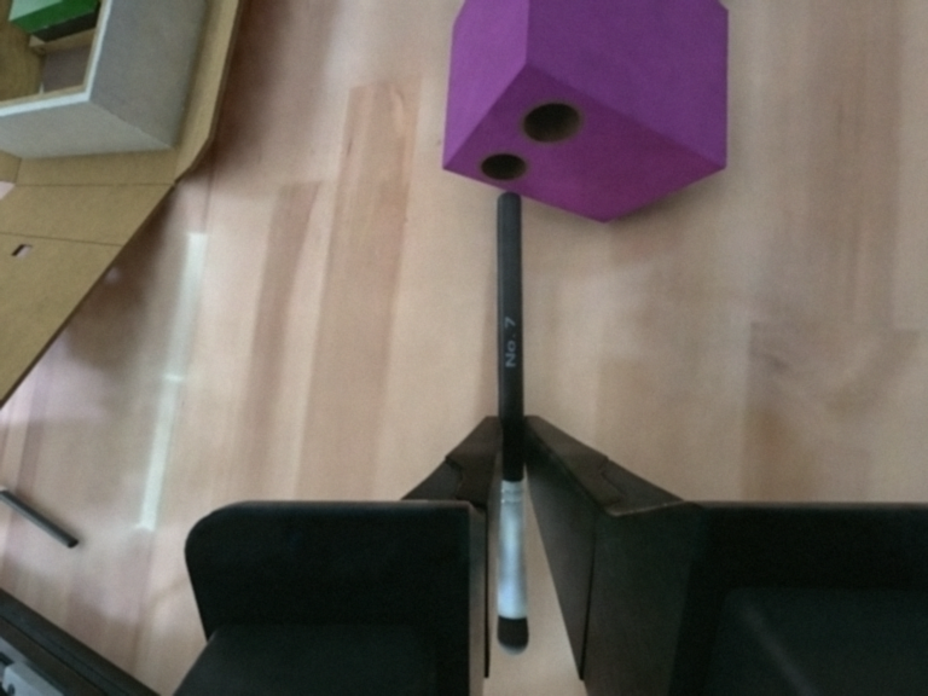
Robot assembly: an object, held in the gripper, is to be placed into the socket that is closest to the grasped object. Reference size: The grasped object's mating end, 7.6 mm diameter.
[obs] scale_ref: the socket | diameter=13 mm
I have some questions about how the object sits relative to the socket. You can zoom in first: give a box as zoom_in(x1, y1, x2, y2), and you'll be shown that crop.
zoom_in(450, 120, 660, 330)
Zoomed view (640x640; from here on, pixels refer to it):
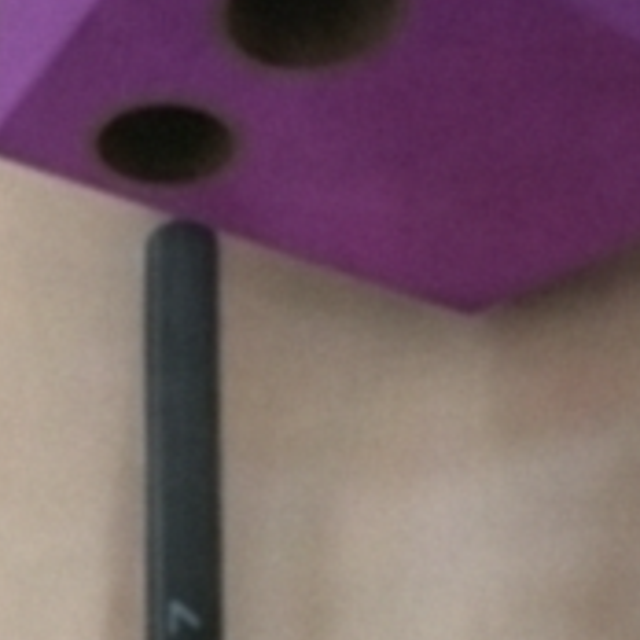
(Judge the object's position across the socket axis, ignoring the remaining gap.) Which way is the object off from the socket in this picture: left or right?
right
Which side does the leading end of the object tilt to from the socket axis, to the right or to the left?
left
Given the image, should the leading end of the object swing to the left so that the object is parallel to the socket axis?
no
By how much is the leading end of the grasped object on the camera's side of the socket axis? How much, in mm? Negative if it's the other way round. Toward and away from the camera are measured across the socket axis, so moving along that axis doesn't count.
3.0
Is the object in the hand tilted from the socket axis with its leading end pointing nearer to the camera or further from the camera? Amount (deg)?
9 degrees nearer
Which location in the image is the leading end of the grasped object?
(180, 220)
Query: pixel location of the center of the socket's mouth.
(164, 147)
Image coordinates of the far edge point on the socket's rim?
(163, 184)
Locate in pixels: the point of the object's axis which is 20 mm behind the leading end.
(182, 443)
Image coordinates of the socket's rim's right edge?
(234, 148)
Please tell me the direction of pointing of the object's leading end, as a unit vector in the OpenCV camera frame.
[-0.02, -1.00, -0.07]
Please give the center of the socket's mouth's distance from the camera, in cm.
11.7 cm
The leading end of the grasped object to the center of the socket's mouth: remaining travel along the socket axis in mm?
8.9 mm
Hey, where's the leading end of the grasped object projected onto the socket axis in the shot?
(159, 236)
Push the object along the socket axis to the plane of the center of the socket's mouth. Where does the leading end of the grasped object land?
(186, 128)
